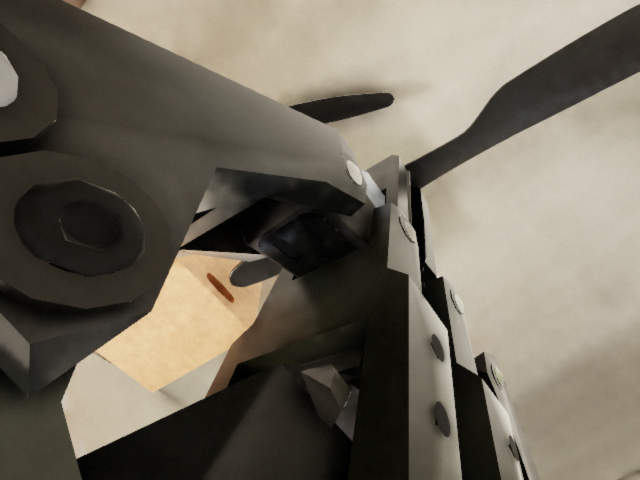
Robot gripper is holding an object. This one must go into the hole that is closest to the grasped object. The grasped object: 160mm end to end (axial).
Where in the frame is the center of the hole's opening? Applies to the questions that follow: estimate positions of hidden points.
(220, 288)
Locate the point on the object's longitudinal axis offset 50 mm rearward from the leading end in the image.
(345, 215)
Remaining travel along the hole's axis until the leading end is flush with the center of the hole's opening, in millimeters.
5.0 mm
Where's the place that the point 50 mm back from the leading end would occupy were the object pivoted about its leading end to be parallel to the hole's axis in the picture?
(345, 211)
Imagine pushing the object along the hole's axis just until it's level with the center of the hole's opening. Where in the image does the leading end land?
(221, 288)
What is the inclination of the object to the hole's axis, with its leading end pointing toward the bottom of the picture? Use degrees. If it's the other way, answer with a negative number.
-1
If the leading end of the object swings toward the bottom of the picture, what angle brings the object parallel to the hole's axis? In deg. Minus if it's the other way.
1
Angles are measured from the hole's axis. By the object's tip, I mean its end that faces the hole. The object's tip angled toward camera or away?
away
